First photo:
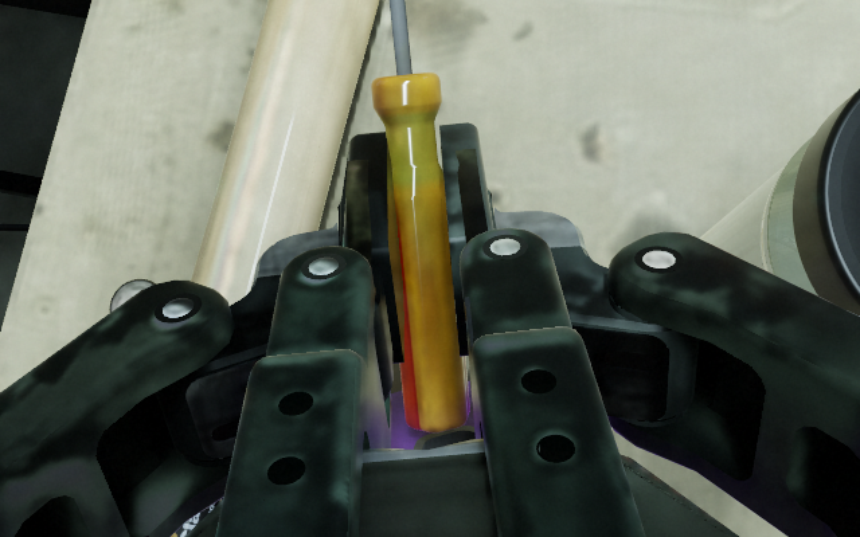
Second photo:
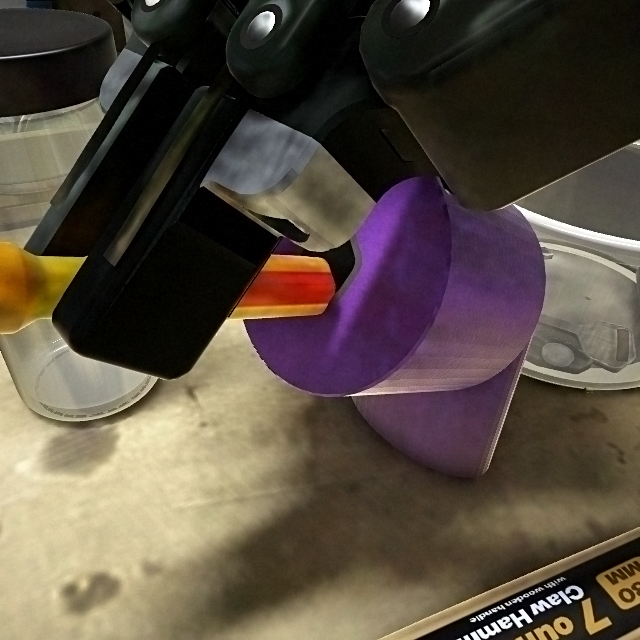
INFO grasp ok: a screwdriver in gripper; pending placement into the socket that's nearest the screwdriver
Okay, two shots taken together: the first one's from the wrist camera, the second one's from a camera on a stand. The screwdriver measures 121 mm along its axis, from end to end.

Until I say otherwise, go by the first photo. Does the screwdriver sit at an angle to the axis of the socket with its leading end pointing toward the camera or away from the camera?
Toward
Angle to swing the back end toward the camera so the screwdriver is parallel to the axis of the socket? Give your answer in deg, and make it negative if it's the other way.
7
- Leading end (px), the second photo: [316, 285]
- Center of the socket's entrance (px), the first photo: [459, 451]
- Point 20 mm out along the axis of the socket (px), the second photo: [254, 243]
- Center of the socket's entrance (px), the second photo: [326, 260]
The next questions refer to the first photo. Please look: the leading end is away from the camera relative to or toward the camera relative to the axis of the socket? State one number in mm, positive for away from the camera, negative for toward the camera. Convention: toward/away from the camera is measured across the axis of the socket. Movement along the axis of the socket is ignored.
5
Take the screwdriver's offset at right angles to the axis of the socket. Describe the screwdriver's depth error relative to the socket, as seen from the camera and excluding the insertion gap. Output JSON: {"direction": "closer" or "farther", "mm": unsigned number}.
{"direction": "farther", "mm": 5}
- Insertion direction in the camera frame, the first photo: [0.08, 0.94, 0.34]
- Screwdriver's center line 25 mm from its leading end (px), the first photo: [425, 286]
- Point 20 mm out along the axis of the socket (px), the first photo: [450, 347]
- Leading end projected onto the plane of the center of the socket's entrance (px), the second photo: [327, 287]
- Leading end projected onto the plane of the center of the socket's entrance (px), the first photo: [440, 439]
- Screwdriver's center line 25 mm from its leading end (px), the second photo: [211, 286]
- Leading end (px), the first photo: [438, 422]
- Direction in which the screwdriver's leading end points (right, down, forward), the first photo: [0.09, 0.97, 0.22]
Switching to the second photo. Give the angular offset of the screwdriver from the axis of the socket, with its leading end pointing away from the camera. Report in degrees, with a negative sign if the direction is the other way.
-2
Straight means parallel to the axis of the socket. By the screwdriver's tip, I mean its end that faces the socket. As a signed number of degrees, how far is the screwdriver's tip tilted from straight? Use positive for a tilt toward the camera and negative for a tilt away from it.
+2°
